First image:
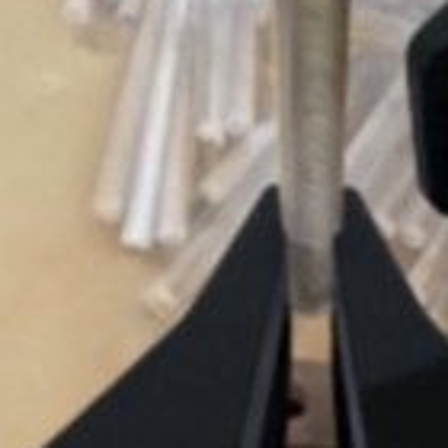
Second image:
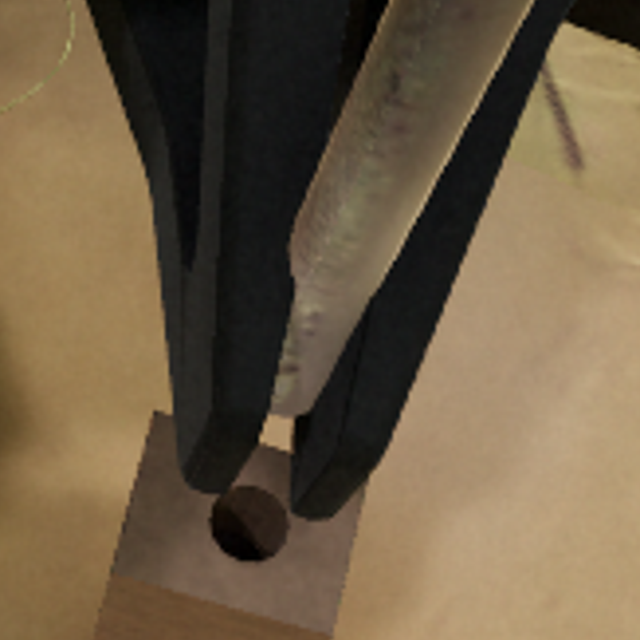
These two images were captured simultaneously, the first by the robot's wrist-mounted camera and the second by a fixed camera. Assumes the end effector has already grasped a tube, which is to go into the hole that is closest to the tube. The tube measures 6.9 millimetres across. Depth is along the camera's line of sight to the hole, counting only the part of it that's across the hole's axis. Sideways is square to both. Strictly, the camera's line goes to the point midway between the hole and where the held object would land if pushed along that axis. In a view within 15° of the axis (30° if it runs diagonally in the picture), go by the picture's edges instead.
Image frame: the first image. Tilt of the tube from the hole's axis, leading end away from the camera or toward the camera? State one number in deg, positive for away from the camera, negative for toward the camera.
10

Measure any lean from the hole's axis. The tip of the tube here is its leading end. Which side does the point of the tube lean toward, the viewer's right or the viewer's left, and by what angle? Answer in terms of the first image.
The viewer's right, 3°

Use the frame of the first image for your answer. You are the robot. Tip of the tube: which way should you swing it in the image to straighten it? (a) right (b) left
b

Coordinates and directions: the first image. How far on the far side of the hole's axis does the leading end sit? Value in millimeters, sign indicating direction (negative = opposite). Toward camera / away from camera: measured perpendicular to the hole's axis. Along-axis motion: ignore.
-2
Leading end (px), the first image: (312, 296)
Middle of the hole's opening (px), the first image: (285, 399)
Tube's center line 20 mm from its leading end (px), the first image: (312, 206)
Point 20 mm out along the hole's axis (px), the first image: (289, 322)
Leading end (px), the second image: (277, 380)
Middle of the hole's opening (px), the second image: (249, 523)
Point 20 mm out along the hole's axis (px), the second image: (288, 450)
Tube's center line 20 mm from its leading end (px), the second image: (354, 220)
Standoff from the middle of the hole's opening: 28 mm
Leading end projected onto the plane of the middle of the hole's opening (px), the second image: (224, 497)
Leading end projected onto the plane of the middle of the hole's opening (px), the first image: (303, 410)
